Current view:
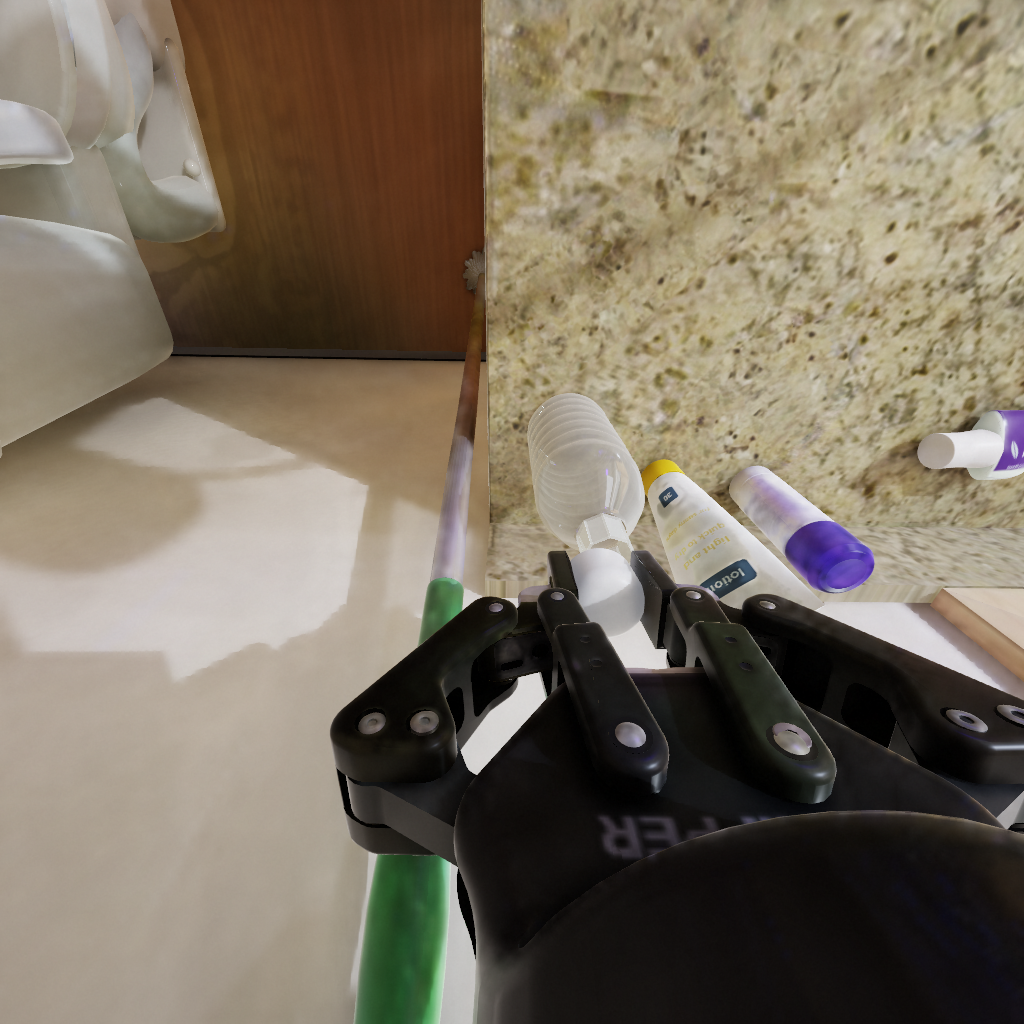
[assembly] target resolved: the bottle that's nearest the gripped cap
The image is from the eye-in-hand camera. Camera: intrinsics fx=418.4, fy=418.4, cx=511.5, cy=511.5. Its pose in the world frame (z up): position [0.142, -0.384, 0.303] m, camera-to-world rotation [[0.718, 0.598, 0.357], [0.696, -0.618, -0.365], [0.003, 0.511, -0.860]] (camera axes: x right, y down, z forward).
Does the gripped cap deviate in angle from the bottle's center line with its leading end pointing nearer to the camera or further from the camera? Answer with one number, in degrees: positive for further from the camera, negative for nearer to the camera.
15.0
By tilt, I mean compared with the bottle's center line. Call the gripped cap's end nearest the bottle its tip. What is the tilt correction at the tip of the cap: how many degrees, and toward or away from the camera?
15.0° toward the camera
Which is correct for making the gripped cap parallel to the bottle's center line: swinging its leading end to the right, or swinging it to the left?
Right
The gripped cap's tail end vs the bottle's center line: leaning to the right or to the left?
Right
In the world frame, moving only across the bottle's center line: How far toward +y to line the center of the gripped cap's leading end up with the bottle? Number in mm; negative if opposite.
6
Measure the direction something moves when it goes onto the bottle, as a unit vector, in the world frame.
[0.00, 0.00, -1.00]
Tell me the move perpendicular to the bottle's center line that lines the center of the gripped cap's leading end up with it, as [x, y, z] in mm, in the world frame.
[3.8, 6.2, 0.0]
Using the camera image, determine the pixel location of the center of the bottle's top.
[608, 557]
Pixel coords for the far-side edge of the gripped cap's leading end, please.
[607, 611]
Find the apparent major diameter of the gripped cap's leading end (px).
71
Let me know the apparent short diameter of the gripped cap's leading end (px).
64
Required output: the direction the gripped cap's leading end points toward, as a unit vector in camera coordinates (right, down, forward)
[0.01, -0.26, 0.97]
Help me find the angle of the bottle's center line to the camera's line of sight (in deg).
39.0
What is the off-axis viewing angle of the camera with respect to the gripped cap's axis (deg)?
26.6
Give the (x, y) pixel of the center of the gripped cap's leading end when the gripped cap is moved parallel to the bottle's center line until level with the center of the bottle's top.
[592, 561]
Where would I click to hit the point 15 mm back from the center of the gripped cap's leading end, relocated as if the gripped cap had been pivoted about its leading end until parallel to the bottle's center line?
[604, 607]
